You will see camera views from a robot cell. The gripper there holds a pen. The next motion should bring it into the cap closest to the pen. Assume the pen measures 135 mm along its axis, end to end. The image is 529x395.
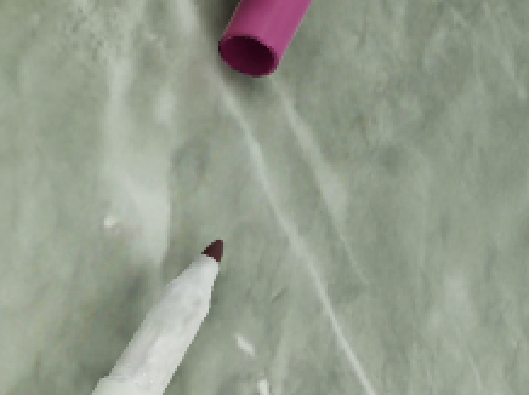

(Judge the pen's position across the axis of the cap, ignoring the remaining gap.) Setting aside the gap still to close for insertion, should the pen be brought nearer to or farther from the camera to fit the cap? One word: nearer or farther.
nearer
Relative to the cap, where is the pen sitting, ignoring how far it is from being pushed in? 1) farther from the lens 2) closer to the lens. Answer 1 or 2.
1
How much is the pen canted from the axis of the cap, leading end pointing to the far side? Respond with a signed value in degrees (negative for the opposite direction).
12
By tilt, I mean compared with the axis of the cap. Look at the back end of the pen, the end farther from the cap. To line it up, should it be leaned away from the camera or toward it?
Away
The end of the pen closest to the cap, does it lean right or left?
It leans right.
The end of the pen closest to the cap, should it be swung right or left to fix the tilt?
It should be swung left.
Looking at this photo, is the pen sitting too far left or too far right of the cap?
It's sitting too far right.
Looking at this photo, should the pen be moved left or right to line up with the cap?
It should be moved left.
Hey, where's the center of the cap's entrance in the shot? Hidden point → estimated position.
[247, 55]
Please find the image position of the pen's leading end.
[220, 241]
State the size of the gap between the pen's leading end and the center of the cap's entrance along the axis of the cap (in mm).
32.8 mm
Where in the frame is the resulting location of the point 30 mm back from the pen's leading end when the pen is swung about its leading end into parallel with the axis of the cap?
[144, 394]
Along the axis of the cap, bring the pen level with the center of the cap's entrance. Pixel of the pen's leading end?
[298, 85]
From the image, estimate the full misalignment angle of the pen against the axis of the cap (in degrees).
13°
